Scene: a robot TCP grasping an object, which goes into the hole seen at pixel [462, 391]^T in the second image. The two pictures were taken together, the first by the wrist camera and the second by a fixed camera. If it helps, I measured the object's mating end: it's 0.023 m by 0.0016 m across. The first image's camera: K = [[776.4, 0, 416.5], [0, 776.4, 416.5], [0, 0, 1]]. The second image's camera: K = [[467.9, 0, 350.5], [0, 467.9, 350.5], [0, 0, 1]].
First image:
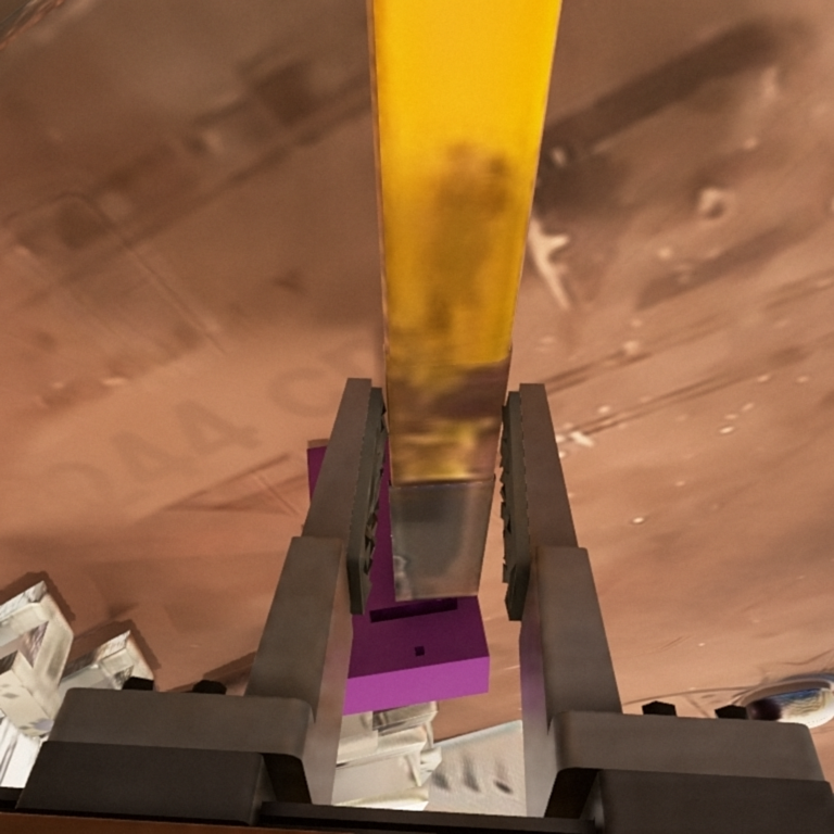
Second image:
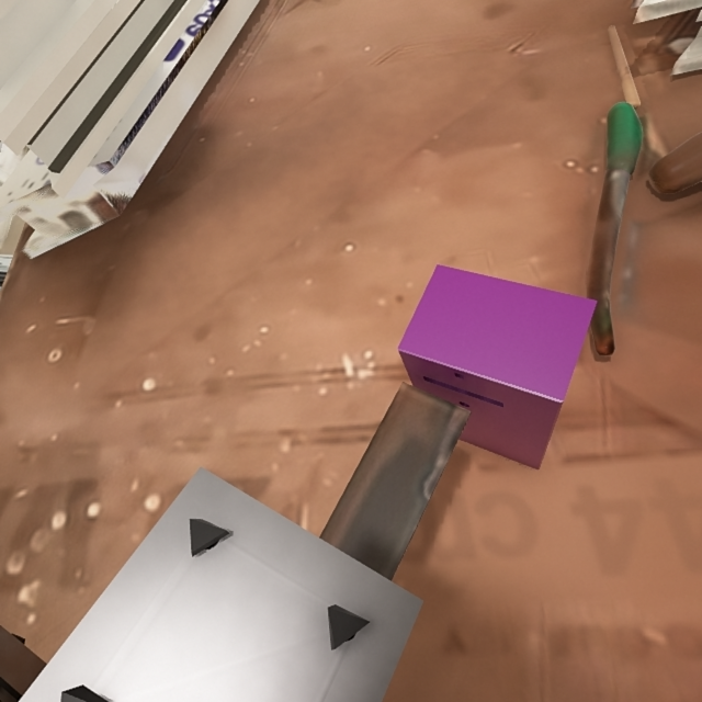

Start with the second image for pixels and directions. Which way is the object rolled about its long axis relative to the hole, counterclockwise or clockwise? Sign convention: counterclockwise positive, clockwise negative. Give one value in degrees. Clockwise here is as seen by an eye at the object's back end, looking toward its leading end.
-4

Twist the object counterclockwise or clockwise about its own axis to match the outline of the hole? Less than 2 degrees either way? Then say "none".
Counterclockwise

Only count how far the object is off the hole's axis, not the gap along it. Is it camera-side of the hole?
No.

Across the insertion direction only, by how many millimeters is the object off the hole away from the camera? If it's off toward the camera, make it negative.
+3 mm

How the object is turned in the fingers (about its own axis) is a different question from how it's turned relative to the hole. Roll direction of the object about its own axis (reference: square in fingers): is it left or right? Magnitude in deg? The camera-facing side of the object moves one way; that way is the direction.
7 degrees left

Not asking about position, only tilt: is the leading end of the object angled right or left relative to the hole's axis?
Right
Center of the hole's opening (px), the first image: (413, 610)
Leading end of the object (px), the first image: (436, 595)
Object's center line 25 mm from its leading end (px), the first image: (438, 556)
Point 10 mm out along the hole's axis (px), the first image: (411, 595)
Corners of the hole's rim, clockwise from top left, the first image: (368, 610), (456, 597), (459, 609), (370, 623)
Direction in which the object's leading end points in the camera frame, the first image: [0.00, 0.58, 0.81]
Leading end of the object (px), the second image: (436, 396)
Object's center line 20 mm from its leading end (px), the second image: (406, 454)
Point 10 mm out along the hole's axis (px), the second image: (449, 420)
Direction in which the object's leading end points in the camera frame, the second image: [0.48, -0.82, 0.30]
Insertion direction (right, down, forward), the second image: [0.43, -0.85, 0.30]
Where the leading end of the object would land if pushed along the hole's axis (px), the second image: (440, 385)
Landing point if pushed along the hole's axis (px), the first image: (437, 601)

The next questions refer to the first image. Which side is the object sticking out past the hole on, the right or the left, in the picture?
right

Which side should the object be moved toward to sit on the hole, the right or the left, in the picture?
left

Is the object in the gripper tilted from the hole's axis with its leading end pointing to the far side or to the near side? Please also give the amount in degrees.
1 degree to the far side

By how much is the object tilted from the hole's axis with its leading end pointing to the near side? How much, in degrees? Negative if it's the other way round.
-1
